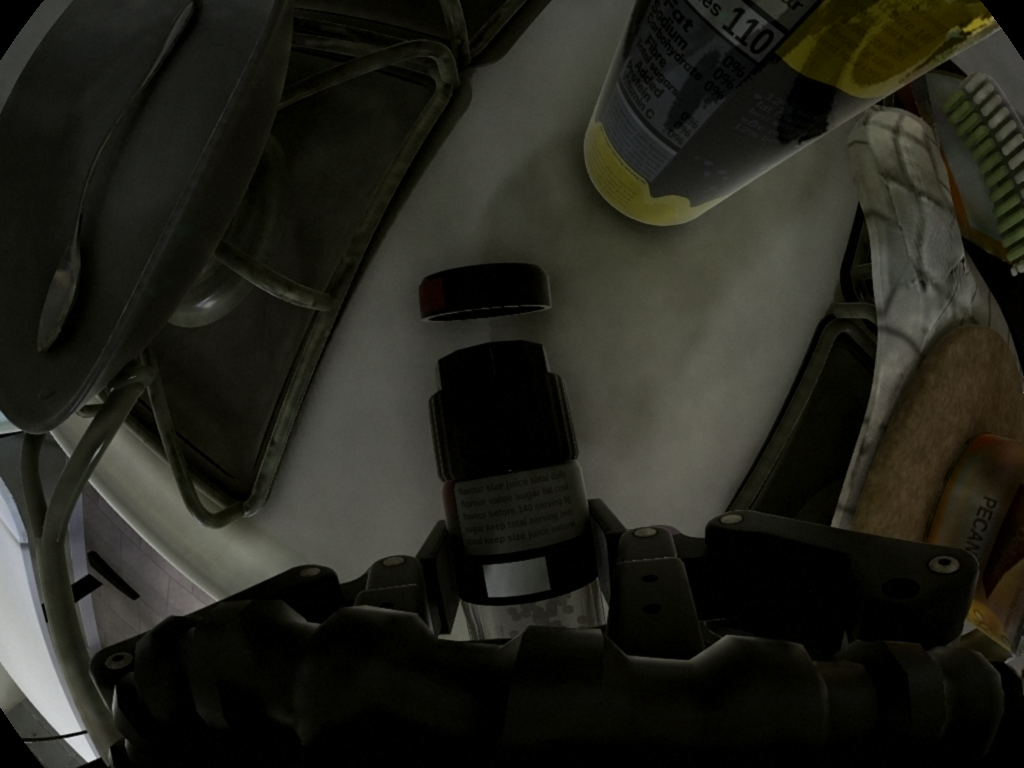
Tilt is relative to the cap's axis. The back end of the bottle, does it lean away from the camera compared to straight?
No
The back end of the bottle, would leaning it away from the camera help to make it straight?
Yes
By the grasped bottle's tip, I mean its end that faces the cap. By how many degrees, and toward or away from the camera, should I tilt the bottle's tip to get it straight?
19 degrees, toward the camera.
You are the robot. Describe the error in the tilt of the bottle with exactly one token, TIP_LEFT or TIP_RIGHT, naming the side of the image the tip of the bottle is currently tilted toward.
TIP_LEFT
